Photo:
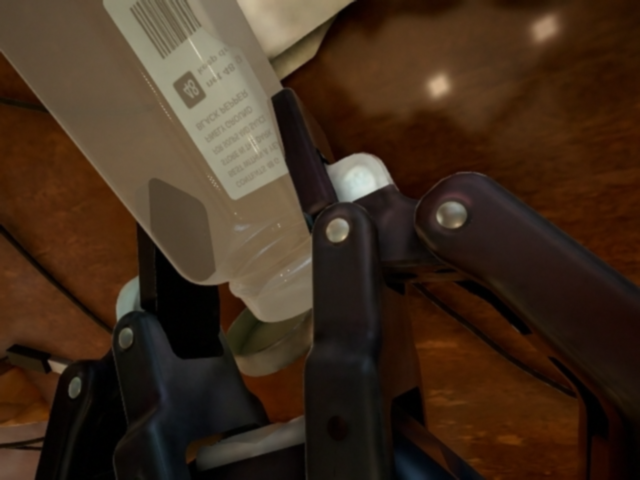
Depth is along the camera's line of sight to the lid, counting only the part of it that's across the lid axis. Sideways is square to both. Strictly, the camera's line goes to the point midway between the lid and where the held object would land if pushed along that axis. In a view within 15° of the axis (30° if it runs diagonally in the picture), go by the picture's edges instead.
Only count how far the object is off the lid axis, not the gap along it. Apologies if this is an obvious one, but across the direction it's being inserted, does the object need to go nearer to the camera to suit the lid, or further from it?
further
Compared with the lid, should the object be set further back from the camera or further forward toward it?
Further back
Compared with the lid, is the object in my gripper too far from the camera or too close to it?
It's too close to the camera.
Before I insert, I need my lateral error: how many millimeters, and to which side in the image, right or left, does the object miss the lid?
14.6 mm, right
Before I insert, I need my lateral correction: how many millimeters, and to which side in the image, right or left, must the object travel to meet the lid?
14.6 mm, left
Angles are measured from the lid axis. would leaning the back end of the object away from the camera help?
yes
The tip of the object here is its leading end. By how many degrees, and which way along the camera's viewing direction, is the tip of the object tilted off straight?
3° away from the camera
